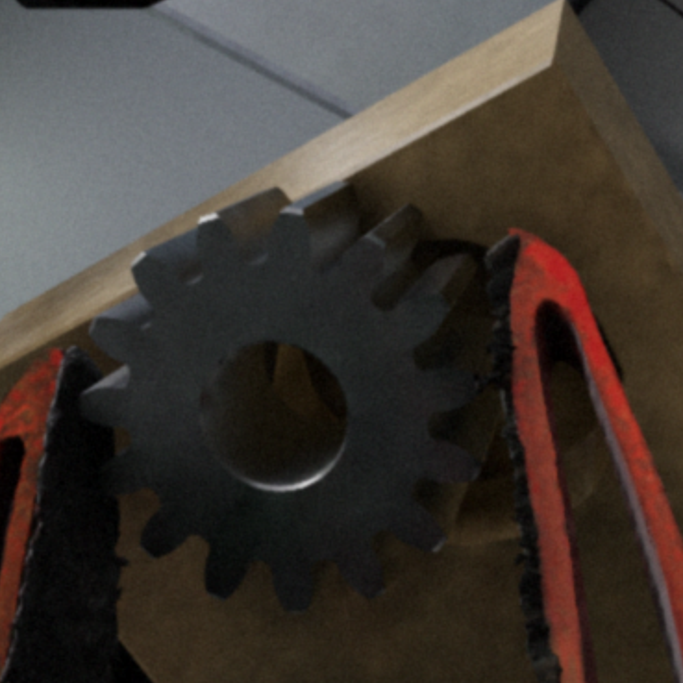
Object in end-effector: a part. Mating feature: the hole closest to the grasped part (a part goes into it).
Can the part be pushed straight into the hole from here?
No. Swing the part's back end 5.2° right and 14.6° away from the camera, pivoting on its leading end. Shift the part 14.9 mm right and 3.7 mm away from the camera. Then slide it straight in.
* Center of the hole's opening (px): (444, 400)
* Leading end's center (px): (326, 359)
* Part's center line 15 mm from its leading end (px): (297, 391)
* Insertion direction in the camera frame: [0.21, -0.43, 0.88]
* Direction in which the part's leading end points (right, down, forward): [0.23, -0.18, 0.96]
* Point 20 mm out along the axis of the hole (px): (422, 492)
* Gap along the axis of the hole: 5.6 mm
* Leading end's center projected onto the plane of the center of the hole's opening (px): (335, 337)
